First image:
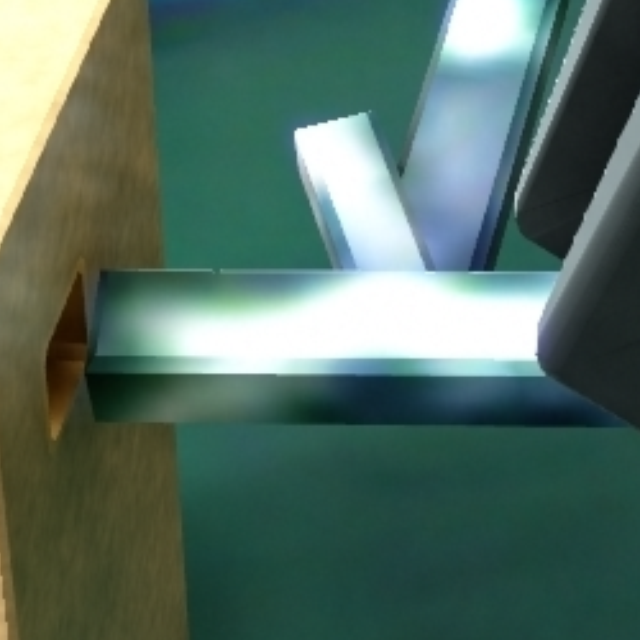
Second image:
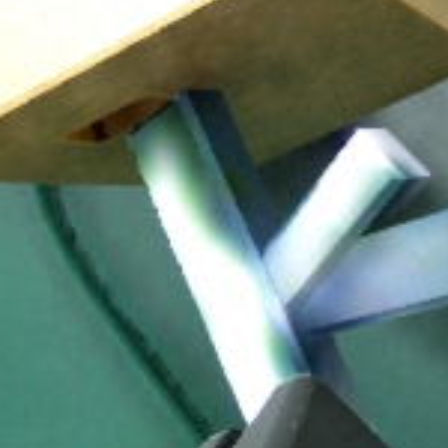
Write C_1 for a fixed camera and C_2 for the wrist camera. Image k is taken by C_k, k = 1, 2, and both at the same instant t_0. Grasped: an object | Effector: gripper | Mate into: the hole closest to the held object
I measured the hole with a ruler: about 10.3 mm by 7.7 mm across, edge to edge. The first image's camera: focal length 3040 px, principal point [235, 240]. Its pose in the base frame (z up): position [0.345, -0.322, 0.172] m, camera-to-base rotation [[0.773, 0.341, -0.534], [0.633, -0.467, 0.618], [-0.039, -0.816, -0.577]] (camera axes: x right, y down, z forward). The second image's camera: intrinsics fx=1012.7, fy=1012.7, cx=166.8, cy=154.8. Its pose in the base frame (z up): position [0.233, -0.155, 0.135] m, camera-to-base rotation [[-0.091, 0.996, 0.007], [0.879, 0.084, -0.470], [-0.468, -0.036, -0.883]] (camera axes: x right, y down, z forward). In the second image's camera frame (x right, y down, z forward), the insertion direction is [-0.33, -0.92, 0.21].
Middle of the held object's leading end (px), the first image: [94, 344]
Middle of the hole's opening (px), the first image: [67, 355]
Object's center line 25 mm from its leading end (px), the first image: [458, 363]
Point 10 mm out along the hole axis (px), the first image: [213, 368]
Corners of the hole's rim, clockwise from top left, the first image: [81, 264], [88, 354], [52, 448], [44, 355]
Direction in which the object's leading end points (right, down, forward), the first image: [-0.98, -0.04, 0.17]
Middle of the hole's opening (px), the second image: [121, 120]
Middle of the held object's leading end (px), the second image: [171, 109]
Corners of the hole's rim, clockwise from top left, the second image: [60, 139], [144, 95], [182, 102], [101, 142]
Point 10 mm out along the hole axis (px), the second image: [155, 214]
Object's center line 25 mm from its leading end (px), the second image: [264, 349]
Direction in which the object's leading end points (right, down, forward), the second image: [-0.34, -0.91, 0.25]
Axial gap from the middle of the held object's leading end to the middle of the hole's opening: 1 mm
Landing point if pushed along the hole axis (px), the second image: [169, 104]
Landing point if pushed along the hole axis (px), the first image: [85, 344]

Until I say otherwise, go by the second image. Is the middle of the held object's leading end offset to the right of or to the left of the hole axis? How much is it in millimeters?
Right, 5 mm

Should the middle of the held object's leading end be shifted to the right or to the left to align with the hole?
Left

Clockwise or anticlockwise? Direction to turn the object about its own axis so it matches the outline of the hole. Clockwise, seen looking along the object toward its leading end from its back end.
Clockwise

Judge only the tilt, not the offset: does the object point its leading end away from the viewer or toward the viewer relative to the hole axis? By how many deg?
Away, 2 degrees

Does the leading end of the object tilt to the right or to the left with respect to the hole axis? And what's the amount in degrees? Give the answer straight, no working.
Left, 1 degree

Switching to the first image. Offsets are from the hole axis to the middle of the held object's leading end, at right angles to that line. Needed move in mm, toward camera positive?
5 mm

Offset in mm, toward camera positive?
-5 mm

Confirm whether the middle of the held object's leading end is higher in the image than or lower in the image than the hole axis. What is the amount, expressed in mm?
Higher, 1 mm

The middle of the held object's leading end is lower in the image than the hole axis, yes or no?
No
